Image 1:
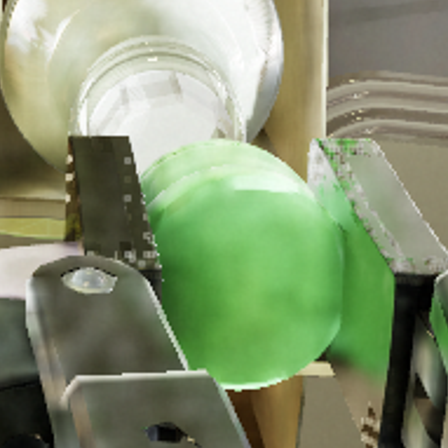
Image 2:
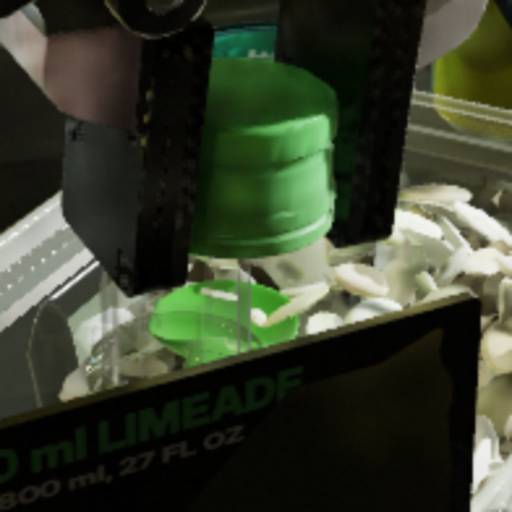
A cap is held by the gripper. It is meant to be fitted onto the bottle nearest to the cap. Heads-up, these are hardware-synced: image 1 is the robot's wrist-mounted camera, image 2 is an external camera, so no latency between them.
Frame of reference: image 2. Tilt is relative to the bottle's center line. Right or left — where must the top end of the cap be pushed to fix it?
It must be pushed to the left.

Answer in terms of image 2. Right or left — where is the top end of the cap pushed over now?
It is pushed over to the right.

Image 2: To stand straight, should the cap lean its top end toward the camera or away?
toward

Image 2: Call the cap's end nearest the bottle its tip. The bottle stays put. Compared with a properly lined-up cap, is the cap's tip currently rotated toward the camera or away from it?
The tip is rotated 3.5° toward the camera.

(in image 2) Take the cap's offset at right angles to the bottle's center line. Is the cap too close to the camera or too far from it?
Too close

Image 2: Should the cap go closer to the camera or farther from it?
Farther

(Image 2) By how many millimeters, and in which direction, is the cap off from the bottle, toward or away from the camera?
2.7 mm toward the camera

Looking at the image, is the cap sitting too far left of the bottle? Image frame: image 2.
No

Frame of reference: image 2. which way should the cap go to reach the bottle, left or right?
left

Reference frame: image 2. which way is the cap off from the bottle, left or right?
right
